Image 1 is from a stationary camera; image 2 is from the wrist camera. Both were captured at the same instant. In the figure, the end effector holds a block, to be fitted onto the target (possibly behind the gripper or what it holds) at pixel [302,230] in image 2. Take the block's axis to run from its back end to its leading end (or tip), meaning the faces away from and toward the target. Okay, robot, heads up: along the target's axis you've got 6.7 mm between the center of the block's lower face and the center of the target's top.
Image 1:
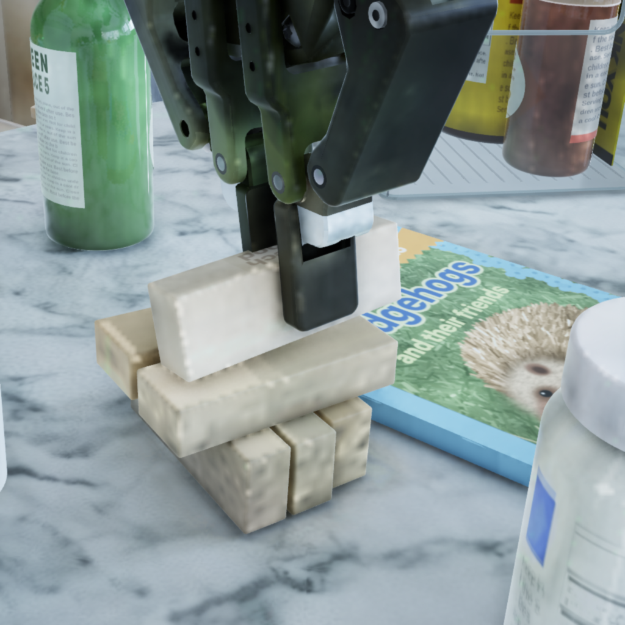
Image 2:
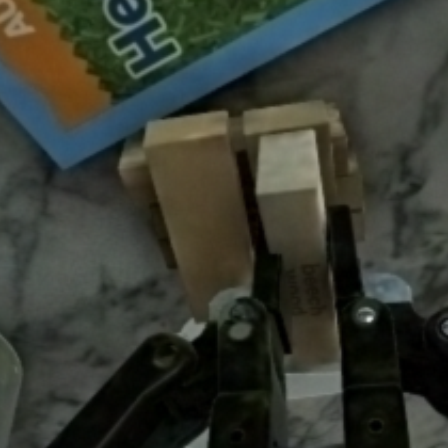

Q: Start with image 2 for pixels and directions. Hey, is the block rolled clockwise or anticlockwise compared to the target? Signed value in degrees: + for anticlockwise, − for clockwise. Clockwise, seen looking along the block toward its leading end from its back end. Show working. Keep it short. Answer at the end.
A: Across its leading end, its midline runs from (280, 233) to (327, 229)
Matched to the target, that would run from (279, 233) to (327, 229)
So it's rolled about 1° anticlockwise
So: +1
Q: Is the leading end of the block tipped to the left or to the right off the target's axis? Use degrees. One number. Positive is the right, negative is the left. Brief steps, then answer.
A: Leading end at (303, 231)
20 mm back along its center line: (303, 278)
If it were straight, that would be at (311, 273)
The difference has a component of 7.9 px to the left
At about 3.45 px/mm, that's 7.9 / 3.45 = 2.3 mm
Its back end leans asin(2.3 / 20) = 7° that way, so its leading end points to the right
So: +7
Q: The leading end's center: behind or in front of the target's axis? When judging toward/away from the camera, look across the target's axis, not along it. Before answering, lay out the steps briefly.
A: Image 2: leading end at (303, 231), target at (302, 230)
Image 1: leading end at (286, 330), target at (272, 354)
Let g be the gap along the axis, d the offset away from image 2's camera, and s the offset to the right in image 2
s ≈ 0.4 mm
In image 2 it looks 0.5 mm out along the axis: 0.61 g + 0.79 d = 0.5
In image 1 it looks 6.9 mm out along the axis: 0.86 g - 0.29 d - 0.41 s = 6.9
Solving: g = 6.7 mm, d = -4.5 mm
So: in front
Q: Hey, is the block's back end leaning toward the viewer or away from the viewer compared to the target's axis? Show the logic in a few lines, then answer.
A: If it were straight, the block would be seen about 38° from end-on
It's seen about 43° from end-on
Its back end leans 43 - 38 = 5° away from the viewer, so its leading end points toward the viewer
So: away
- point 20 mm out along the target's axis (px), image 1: (274, 292)
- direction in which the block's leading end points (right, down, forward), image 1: [0.08, 0.90, 0.42]
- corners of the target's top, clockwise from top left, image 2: (241, 133), (330, 119), (348, 304), (280, 315)
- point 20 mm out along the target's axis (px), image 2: (309, 269)
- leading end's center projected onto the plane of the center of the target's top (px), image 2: (301, 219)
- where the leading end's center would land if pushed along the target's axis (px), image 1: (285, 350)
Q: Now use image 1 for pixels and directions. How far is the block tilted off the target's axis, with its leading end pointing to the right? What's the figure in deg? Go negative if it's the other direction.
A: +7
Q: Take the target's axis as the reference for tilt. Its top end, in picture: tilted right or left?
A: left
